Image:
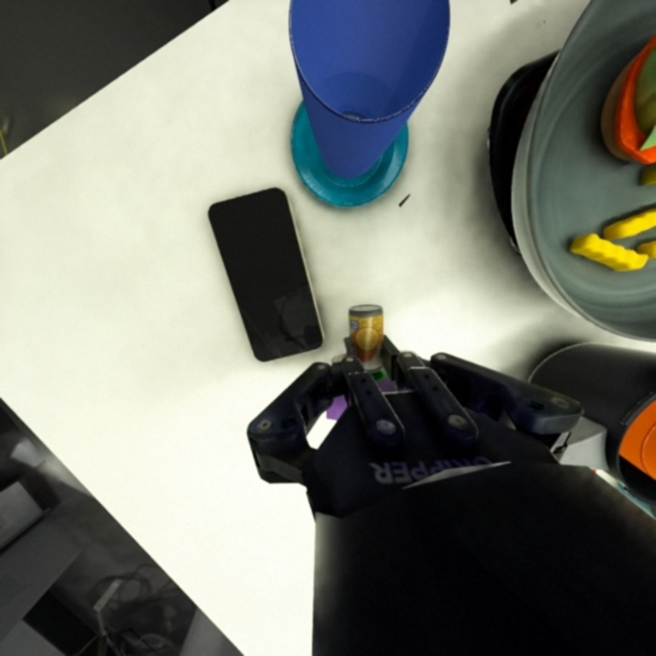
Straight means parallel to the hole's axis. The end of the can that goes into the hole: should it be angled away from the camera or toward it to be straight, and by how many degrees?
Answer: Toward the camera, 6.6°
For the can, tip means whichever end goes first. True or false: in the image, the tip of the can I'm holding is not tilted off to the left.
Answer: True
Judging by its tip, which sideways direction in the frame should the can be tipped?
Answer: Left
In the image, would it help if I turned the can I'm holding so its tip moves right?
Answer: No
